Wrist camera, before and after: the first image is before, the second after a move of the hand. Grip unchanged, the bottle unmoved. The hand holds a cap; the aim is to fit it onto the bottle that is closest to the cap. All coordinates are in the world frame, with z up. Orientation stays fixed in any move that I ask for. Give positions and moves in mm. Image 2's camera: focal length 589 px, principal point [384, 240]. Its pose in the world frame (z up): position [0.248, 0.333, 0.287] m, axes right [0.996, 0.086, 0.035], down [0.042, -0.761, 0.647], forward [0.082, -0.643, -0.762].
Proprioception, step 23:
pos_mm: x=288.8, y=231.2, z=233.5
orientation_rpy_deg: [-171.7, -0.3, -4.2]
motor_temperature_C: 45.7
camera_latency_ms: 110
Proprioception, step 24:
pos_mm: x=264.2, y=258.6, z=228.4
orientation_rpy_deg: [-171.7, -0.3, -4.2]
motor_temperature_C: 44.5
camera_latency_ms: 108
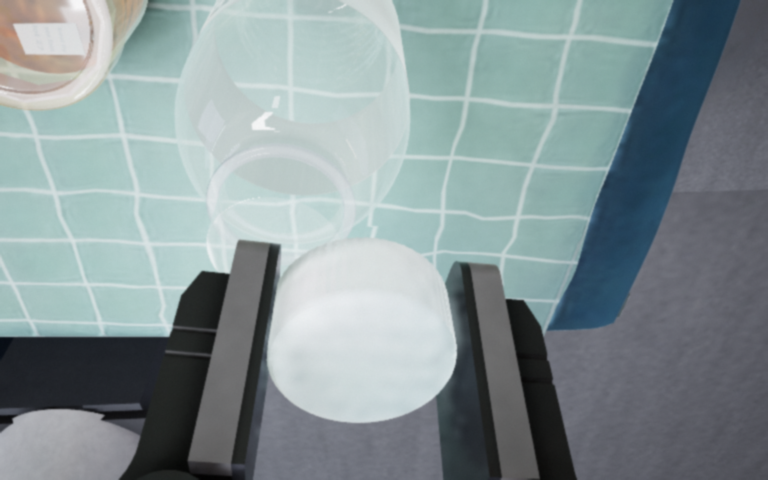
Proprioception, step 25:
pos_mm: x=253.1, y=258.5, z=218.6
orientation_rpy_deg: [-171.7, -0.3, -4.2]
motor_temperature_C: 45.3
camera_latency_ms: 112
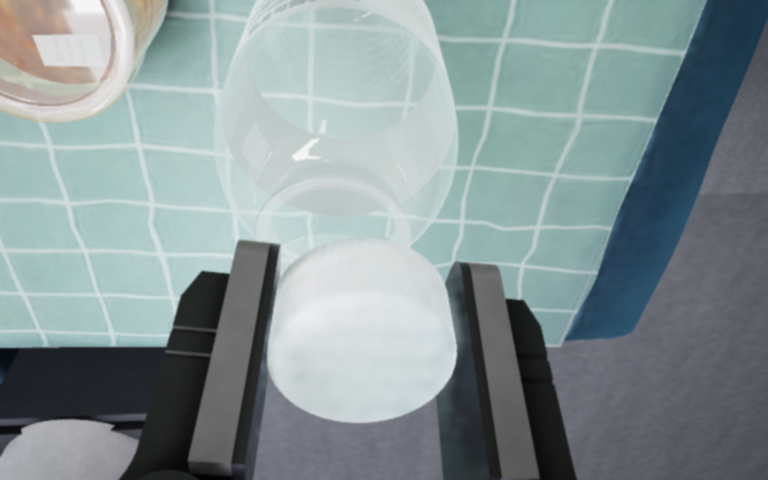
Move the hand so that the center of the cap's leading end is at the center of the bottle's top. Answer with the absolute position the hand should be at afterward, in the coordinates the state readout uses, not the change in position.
x=247.8, y=257.4, z=213.5
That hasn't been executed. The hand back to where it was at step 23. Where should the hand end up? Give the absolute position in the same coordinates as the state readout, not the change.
x=288.8, y=231.2, z=233.5
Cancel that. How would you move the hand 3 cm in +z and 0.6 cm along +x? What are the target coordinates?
x=259.1, y=258.5, z=248.6
